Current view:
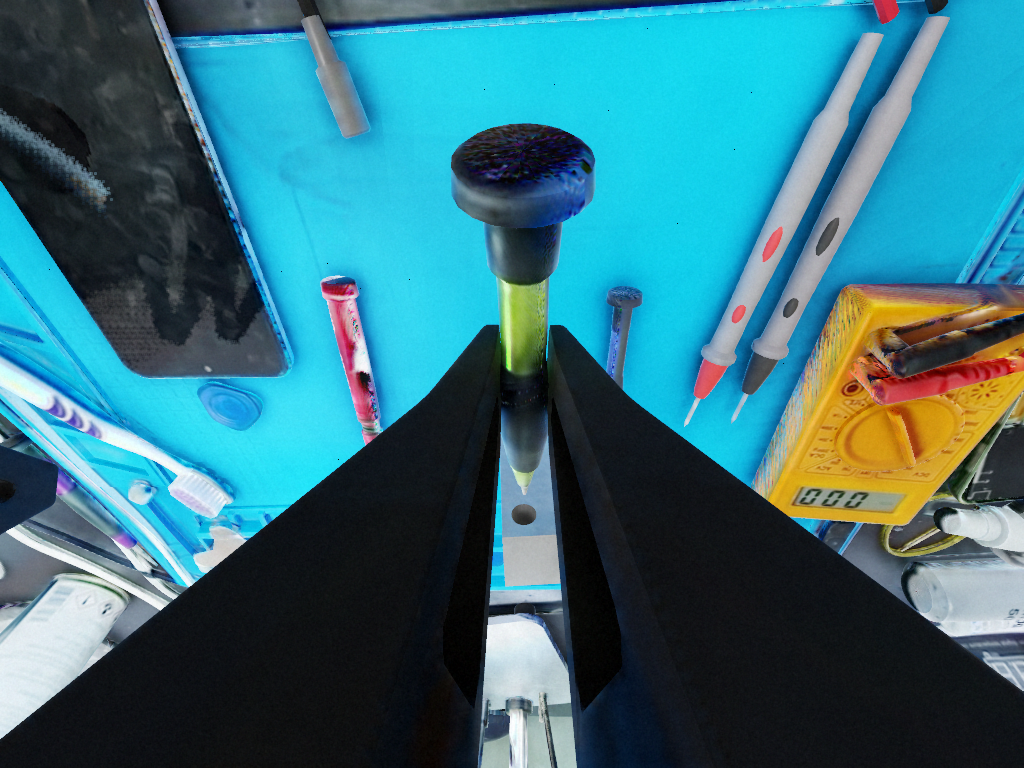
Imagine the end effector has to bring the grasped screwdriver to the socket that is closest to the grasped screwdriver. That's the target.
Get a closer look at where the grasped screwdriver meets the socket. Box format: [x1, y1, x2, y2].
[430, 400, 570, 540]
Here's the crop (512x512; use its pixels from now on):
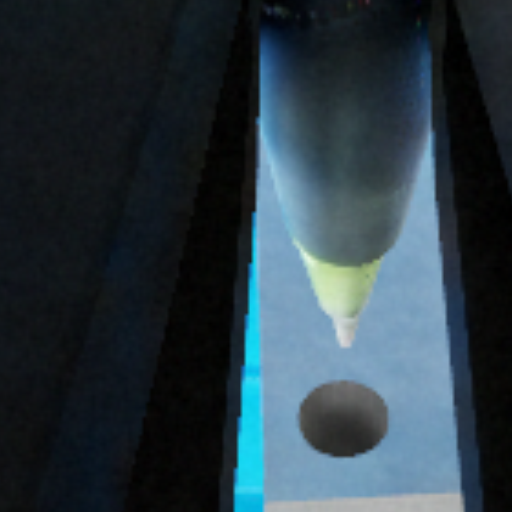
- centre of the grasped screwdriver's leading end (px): (345, 341)
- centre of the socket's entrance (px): (343, 418)
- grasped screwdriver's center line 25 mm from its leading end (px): (344, 224)
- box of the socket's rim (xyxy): [297, 380, 389, 457]
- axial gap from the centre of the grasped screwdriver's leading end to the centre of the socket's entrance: 11.5 mm
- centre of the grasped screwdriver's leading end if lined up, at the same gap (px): (342, 337)
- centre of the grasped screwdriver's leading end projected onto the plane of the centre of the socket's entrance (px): (346, 421)
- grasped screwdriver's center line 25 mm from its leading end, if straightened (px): (343, 137)
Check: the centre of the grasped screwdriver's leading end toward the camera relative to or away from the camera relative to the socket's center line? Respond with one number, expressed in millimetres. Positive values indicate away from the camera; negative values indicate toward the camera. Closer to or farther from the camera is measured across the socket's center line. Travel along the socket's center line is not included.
-0.4
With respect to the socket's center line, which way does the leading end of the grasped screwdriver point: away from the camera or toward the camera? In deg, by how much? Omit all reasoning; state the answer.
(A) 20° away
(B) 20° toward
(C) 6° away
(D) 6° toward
A
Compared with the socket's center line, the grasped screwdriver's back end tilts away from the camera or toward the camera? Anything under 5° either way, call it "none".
toward
